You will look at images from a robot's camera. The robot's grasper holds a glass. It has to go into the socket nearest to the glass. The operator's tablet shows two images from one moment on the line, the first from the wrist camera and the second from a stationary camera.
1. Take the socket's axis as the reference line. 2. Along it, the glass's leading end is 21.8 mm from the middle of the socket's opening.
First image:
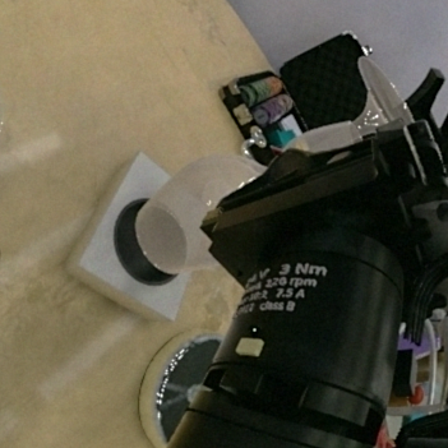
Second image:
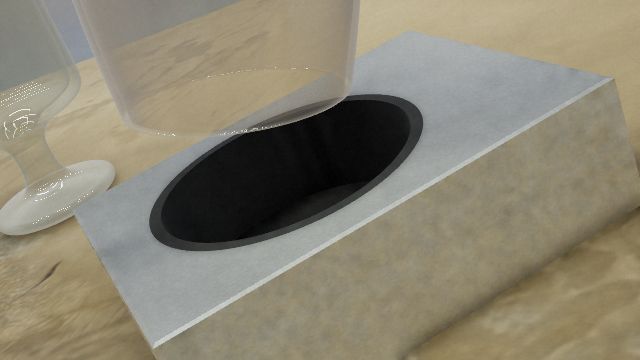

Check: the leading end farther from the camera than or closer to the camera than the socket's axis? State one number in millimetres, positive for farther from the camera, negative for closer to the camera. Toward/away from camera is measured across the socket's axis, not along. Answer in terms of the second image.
+1.7
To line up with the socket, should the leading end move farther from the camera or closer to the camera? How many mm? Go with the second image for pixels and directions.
1.7 mm closer
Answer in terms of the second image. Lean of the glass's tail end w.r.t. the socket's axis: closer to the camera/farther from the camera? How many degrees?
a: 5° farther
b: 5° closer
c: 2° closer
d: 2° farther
d
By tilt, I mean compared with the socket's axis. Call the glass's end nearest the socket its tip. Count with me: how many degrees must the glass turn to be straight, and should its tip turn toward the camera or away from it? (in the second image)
2 degrees, away from the camera.
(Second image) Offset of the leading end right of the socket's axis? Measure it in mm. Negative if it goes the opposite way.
-4.3
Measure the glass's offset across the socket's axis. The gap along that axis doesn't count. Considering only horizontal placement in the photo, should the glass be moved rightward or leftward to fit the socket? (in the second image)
It should be moved rightward.
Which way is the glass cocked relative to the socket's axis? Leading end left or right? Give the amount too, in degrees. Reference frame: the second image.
15° left
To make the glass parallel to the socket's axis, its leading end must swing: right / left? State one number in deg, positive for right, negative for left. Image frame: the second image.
+15
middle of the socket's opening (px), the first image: (153, 241)
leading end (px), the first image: (164, 238)
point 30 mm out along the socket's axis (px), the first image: (174, 234)
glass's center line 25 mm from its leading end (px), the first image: (186, 226)
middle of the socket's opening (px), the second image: (283, 164)
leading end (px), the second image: (238, 100)
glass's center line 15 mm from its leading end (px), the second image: (229, 45)
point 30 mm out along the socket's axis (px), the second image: (241, 68)
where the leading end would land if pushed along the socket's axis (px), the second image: (268, 169)
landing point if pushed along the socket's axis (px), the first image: (149, 243)
